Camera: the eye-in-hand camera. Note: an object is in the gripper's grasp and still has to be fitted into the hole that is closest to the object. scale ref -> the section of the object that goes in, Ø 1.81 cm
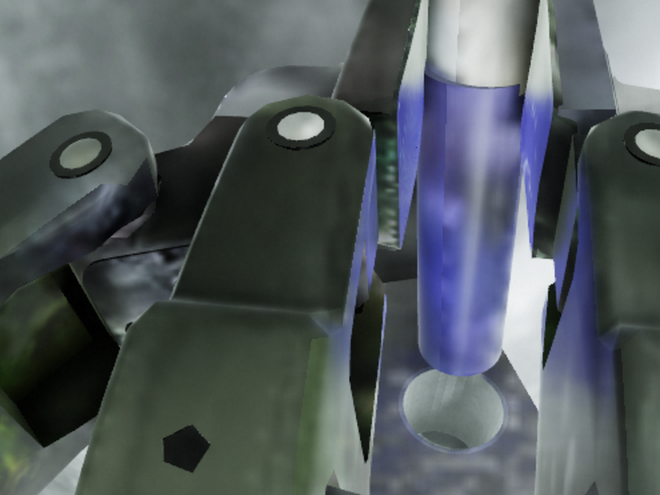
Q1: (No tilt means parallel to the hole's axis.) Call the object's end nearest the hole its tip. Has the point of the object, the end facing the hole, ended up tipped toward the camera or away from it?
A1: Away from it
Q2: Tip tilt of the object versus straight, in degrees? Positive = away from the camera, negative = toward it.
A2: +3.3°
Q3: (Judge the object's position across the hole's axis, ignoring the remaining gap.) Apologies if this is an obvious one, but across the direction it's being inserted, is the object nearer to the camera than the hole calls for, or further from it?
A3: further
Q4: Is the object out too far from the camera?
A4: Yes
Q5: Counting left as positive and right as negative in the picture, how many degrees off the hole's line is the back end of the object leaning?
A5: 8.9°
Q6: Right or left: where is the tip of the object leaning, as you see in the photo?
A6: right
